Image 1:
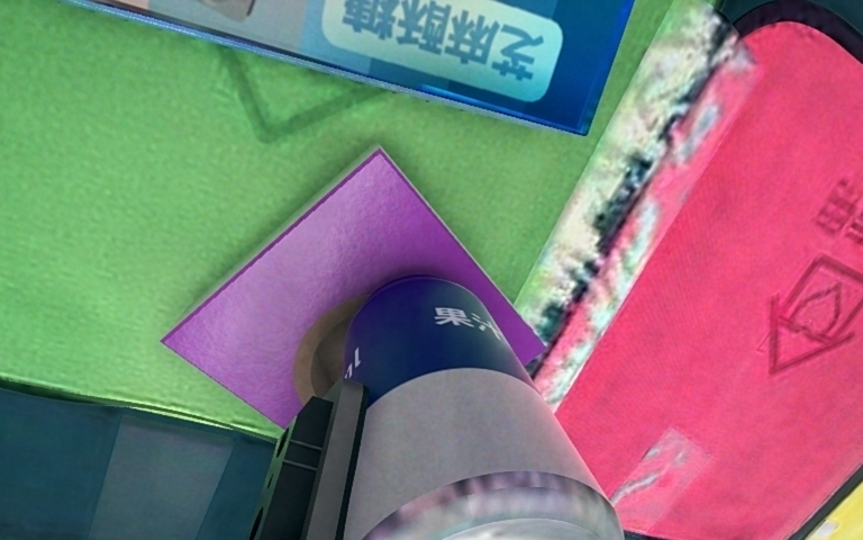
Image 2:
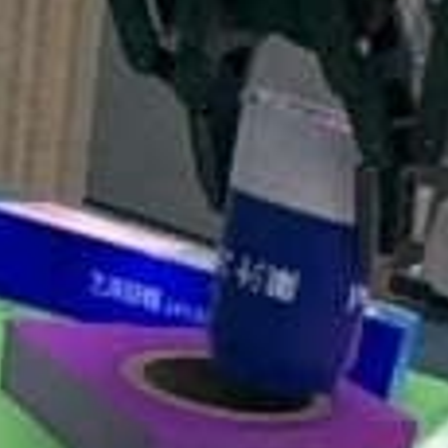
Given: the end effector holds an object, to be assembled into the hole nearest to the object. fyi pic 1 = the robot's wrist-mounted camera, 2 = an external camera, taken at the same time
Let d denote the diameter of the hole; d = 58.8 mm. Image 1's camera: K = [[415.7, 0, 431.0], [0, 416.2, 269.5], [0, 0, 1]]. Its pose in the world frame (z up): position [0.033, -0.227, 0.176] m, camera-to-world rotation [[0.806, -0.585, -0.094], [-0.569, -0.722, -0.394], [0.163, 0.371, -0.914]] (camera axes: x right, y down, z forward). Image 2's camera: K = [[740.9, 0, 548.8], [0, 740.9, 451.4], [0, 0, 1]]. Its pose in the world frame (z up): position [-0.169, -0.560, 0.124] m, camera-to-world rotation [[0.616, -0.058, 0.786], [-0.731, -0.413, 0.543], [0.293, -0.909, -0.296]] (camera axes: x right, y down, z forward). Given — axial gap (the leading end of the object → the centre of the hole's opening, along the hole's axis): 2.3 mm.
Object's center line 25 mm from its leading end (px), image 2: [288, 312]
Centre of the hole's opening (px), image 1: [383, 371]
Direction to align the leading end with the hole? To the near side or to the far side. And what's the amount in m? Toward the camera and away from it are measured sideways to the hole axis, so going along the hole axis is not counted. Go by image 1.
Far side, 0.017 m
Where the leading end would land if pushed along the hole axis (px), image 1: [416, 328]
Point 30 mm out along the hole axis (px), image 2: [245, 305]
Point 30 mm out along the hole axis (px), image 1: [388, 423]
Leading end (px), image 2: [276, 372]
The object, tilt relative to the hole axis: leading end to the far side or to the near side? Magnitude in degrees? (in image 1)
Far side, 0.4°
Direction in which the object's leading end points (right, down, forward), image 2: [-0.29, 0.91, 0.29]
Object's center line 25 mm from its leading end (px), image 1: [427, 368]
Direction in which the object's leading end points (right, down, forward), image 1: [-0.17, -0.36, 0.92]
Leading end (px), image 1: [417, 331]
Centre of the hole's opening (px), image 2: [232, 383]
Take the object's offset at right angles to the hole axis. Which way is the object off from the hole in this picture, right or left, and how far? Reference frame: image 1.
Right, 16 mm
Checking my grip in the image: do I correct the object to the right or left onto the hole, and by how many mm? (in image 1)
Left, 16 mm
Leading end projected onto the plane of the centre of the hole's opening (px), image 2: [275, 377]
